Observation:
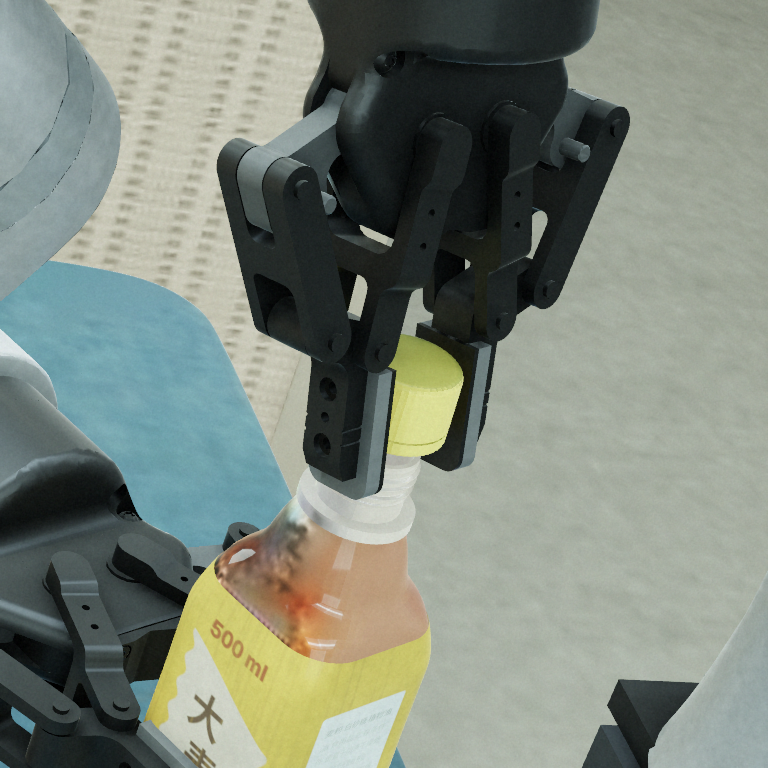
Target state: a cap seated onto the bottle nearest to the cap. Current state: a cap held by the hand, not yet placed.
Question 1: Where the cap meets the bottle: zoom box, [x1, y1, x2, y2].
[300, 330, 480, 510]
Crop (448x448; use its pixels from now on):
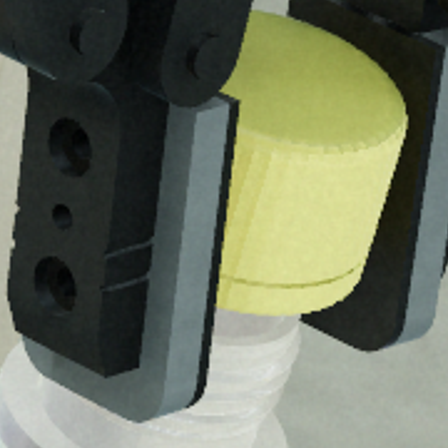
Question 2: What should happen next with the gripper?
Swing the cap's upper end 2° right, pivoting on its leading end. Shift the cap 0.002 m left and 0.001 m to the far side. Then slide it straight on.
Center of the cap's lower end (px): [223, 239]
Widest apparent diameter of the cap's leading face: 282 px
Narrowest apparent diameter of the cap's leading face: 140 px
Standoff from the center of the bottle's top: 0.007 m
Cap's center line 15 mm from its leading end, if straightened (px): [265, 127]
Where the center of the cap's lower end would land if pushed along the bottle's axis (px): [205, 288]
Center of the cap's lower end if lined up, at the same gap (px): [213, 228]
